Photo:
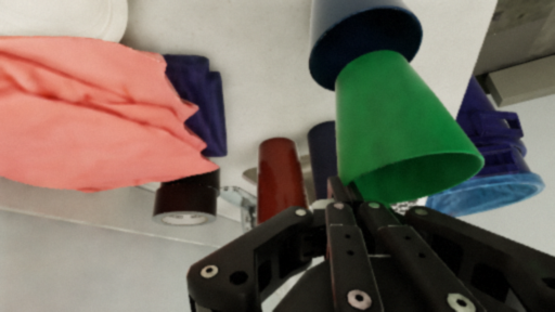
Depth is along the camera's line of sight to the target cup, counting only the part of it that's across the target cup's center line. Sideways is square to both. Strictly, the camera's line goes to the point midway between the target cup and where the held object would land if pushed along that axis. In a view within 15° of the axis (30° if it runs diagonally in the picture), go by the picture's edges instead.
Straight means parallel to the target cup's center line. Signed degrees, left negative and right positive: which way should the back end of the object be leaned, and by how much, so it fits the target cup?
-2°
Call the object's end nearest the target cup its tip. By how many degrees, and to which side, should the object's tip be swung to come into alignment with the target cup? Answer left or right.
2 degrees, right
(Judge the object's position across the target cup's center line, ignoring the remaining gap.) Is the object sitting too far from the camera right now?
Yes
